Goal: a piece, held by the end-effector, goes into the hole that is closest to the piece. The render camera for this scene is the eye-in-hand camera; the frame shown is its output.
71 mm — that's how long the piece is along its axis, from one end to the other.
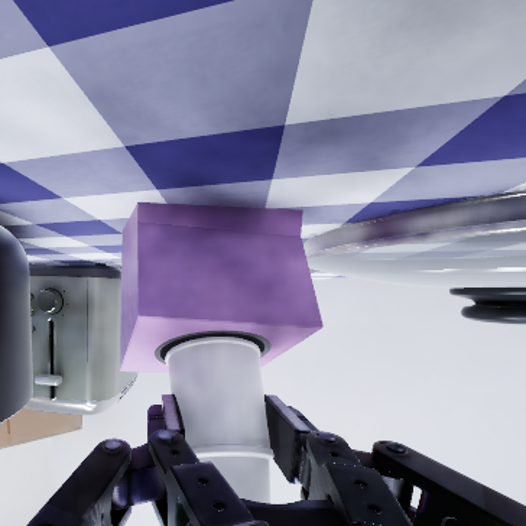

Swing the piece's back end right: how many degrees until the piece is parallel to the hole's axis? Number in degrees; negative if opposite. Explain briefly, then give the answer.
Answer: Leading end at [211, 355]
50 mm back along its center line: [223, 462]
If it were straight, that would be at [222, 462]
The difference has a component of 1.5 px right
At about 2.36 px/mm, that's 1.5 / 2.36 = 0.6 mm
Its back end leans asin(0.6 / 50) = 1° that way, so its leading end points left
Answer: -1

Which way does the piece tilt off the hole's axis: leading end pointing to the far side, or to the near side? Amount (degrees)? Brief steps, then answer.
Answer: If it were straight, the piece would be seen about 71° from end-on
It's seen about 67° from end-on
Its back end leans 71 - 67 = 4° to the near side, so its leading end points to the far side
Answer: 4° to the far side

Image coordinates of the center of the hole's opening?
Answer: [210, 352]

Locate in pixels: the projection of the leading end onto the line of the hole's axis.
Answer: [211, 357]

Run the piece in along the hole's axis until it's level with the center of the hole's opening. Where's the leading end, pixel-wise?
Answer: [211, 350]

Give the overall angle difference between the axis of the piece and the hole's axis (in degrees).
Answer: 3
